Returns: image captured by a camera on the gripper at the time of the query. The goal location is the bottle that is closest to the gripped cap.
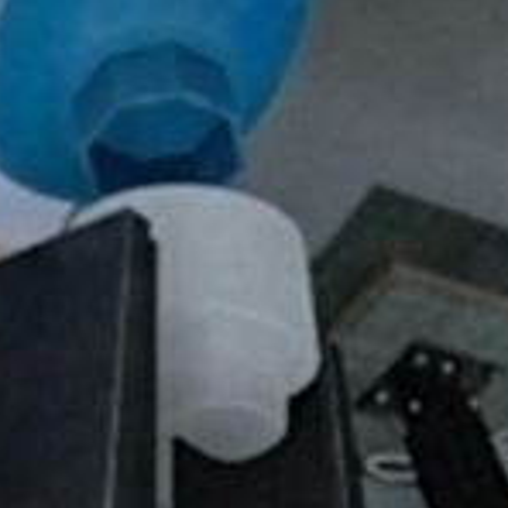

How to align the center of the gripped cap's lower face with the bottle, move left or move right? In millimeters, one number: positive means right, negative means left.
-1
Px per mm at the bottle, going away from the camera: 4.9
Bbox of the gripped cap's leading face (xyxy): [65, 186, 302, 304]
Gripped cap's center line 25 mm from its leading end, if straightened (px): x=211, y=415
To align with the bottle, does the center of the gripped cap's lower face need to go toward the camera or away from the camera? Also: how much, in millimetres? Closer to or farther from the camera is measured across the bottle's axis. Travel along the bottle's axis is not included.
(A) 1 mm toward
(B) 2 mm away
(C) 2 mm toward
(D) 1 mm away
B
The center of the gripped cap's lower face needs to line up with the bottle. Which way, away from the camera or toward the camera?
Away
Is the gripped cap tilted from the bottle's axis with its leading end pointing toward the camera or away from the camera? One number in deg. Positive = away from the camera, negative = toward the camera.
-13
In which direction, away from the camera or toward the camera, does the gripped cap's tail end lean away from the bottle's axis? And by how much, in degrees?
Away, 13 degrees
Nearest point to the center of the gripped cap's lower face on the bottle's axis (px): x=180, y=261
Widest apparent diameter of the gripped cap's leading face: 237 px
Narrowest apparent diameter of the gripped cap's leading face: 118 px
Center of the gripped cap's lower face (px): x=182, y=250
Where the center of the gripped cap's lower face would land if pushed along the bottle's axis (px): x=164, y=147
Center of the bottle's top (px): x=163, y=157
